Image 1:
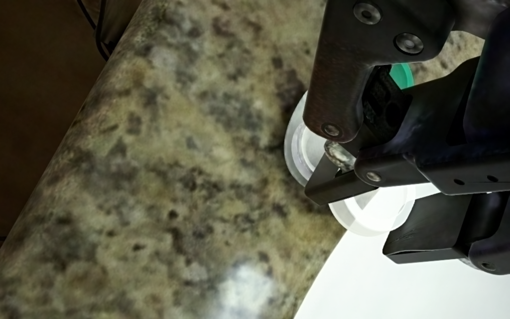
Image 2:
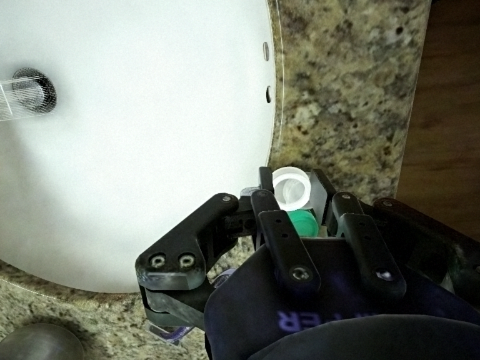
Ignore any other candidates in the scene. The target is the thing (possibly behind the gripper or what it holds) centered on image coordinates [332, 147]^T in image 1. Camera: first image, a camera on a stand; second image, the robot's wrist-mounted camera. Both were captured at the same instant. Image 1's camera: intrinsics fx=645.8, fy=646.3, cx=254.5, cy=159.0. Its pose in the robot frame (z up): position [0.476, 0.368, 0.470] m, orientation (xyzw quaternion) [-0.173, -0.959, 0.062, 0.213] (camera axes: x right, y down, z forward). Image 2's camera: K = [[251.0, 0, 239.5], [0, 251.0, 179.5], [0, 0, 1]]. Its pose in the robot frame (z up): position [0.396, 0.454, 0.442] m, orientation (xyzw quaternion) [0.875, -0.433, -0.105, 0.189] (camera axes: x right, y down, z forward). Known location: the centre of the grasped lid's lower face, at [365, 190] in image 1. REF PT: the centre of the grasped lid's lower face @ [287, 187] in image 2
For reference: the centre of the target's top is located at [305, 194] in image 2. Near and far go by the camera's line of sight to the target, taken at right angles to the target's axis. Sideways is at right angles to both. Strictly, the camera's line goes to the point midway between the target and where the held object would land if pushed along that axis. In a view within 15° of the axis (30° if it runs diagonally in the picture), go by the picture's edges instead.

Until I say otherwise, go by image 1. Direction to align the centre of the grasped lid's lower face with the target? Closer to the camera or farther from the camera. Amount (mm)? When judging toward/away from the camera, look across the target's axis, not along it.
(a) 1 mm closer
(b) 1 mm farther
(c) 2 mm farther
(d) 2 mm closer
d
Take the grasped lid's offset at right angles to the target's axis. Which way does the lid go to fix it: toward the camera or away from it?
Toward the camera, 2 mm.
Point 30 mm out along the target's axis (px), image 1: [379, 127]
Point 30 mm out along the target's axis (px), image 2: [315, 216]
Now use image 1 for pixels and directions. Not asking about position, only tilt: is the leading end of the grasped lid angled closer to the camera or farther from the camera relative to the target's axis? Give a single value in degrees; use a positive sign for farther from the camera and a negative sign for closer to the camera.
-1
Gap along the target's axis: 7 mm
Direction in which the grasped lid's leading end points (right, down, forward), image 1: [-0.40, 0.20, 0.90]
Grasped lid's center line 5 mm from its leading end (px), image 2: [288, 190]
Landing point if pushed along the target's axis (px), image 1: [353, 193]
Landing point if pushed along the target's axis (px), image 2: [285, 182]
